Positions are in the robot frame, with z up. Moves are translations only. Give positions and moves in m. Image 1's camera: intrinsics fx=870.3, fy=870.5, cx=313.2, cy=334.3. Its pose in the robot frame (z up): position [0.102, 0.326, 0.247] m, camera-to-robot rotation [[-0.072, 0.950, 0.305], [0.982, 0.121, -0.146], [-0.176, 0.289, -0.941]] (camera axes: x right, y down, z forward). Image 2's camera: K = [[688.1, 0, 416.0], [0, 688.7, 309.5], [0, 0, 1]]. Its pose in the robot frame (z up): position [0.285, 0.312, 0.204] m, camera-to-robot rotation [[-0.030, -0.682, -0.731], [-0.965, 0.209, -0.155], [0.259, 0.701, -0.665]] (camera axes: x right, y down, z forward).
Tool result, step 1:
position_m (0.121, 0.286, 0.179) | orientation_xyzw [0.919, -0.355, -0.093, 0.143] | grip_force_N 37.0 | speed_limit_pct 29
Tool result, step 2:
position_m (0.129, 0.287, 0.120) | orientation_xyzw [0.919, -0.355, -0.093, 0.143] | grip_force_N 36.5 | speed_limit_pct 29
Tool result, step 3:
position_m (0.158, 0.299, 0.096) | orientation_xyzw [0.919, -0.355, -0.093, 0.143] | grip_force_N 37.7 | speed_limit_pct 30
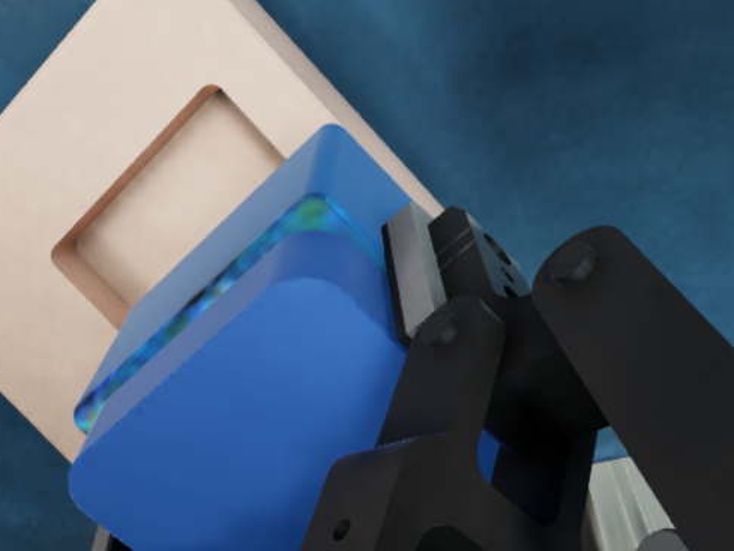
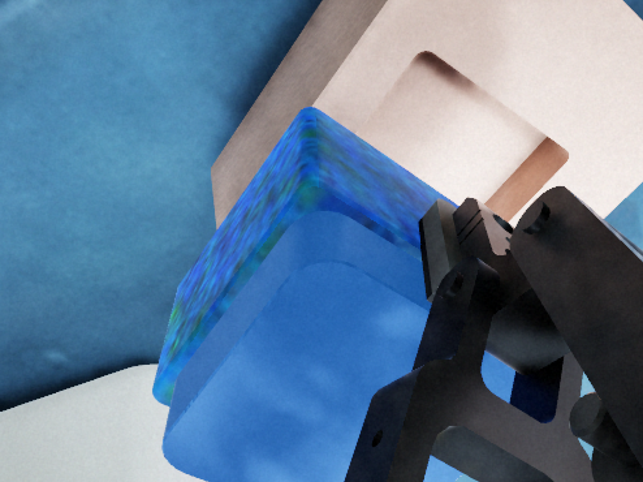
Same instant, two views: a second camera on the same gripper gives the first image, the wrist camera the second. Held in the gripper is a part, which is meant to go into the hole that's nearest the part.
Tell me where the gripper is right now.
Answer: (0.158, 0.299, 0.096)

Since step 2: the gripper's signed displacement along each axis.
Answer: (0.029, 0.012, -0.024)

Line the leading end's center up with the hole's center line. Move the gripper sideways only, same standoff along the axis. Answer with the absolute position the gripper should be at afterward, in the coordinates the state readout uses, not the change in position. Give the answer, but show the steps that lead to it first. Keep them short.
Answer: Now at (0.158, 0.299, 0.096)
Move by (-0.003, -0.035, 0.000)
x: 0.158 - 0.003 = 0.155
y: 0.299 - 0.035 = 0.264
z: 0.096 + 0.000 = 0.096
=> (0.155, 0.264, 0.096)
